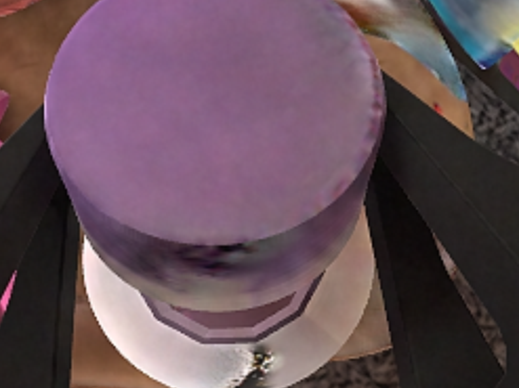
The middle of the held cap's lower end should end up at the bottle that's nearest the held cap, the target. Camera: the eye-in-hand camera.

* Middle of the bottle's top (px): (226, 249)
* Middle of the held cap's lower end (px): (218, 170)
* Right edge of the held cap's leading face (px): (364, 166)
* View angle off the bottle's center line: 2.2°
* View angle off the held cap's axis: 24.9°
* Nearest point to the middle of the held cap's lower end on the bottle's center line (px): (223, 242)
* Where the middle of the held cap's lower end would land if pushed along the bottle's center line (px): (222, 194)
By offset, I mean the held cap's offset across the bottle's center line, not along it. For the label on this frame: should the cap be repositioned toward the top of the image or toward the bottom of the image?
Bottom
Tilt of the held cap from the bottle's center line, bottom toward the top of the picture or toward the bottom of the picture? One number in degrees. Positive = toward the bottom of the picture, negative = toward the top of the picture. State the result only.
16.3
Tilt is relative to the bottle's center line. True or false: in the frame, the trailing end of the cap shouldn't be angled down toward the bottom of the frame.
False
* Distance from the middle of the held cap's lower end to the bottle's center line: 0.012 m
